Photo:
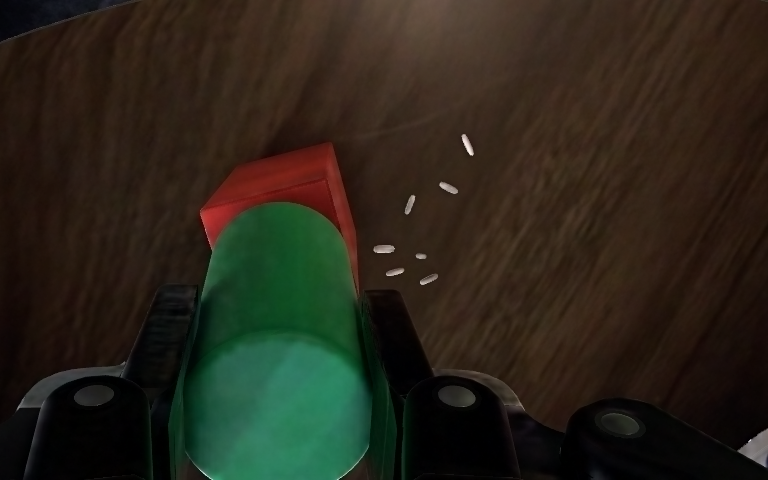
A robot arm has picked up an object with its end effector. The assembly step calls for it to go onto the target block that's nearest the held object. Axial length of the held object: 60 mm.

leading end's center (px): (280, 263)
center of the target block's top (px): (280, 255)
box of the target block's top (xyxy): [197, 177, 360, 331]
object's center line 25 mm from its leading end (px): (280, 316)
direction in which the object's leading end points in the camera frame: [-0.12, -0.36, 0.93]
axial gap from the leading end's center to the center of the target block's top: 5.8 mm
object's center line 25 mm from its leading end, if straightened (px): (270, 302)
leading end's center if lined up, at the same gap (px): (278, 263)
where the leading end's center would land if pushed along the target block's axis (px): (282, 256)
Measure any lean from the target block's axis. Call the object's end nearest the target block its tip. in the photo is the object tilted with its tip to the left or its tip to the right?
left
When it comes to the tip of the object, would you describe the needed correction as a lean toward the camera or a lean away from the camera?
Away
